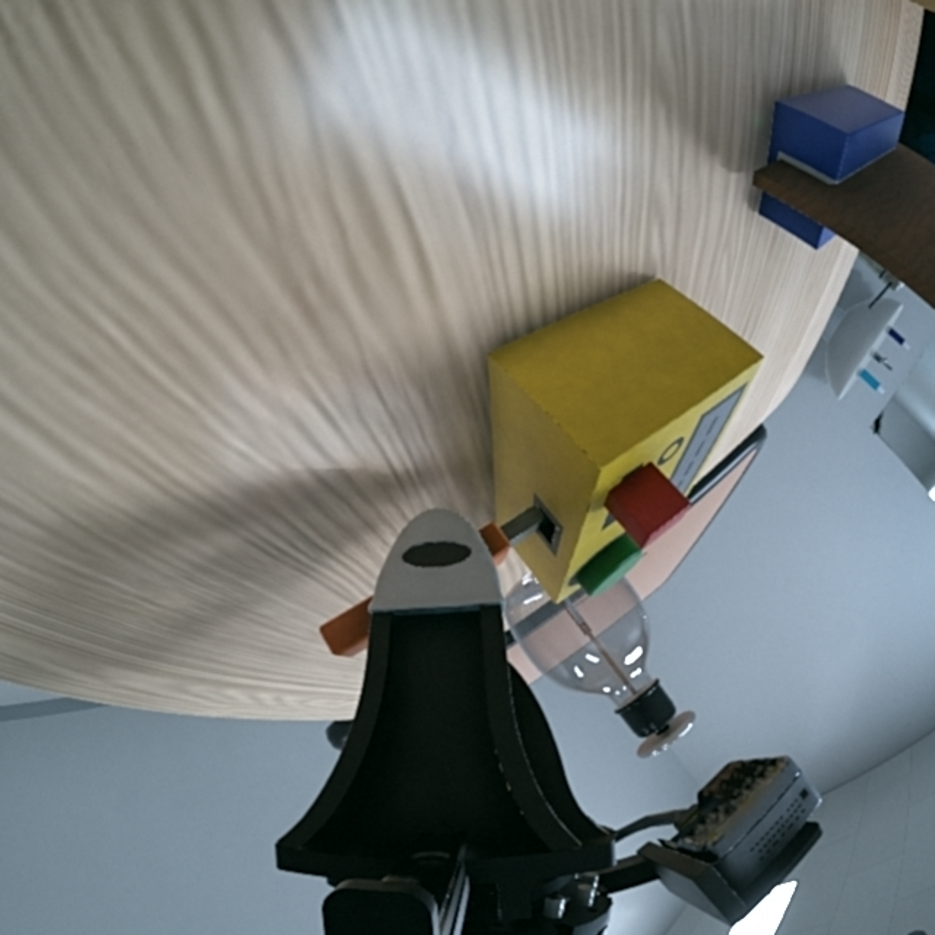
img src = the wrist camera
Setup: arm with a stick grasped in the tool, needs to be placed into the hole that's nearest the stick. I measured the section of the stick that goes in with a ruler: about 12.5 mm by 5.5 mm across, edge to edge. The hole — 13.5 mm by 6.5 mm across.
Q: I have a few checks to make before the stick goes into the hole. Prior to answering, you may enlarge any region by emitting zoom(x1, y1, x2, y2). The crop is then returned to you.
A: zoom(440, 440, 590, 590)
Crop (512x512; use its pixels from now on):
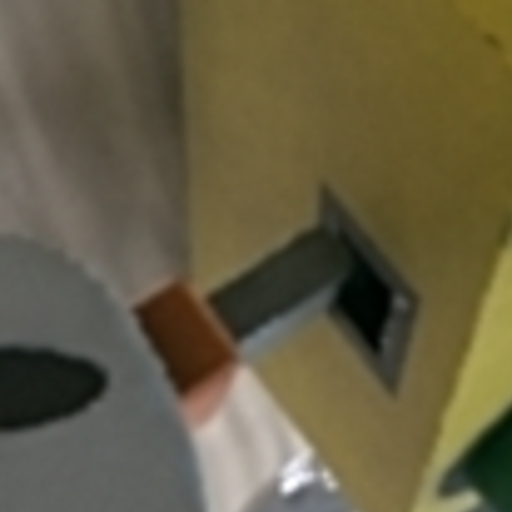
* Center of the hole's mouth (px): [360, 295]
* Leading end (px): [331, 261]
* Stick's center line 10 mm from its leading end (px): [241, 320]
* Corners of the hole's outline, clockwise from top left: [341, 231], [391, 292], [377, 356], [332, 299]
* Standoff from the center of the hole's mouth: 3.3 mm
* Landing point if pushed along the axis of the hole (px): [360, 242]
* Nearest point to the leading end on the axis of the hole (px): [332, 313]
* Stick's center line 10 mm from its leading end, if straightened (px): [240, 318]
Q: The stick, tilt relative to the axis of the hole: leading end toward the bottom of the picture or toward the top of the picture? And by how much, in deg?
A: Up, 1 deg
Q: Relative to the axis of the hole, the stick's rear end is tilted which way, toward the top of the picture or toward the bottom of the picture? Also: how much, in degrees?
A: Down, 1 deg
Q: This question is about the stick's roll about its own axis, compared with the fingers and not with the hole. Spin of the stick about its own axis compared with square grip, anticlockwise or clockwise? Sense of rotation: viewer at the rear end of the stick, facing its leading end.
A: Clockwise
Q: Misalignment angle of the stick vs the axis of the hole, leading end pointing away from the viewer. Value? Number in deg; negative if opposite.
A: 1
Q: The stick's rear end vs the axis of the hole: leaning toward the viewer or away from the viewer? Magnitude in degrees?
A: Toward, 1 deg
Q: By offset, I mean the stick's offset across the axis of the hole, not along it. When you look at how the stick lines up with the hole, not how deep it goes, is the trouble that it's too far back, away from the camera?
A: No
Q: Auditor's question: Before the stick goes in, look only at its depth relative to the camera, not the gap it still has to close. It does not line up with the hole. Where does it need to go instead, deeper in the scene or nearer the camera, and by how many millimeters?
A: Deeper in the scene, 8.2 mm
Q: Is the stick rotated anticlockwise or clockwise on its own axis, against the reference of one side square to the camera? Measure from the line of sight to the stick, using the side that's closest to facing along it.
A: Anticlockwise
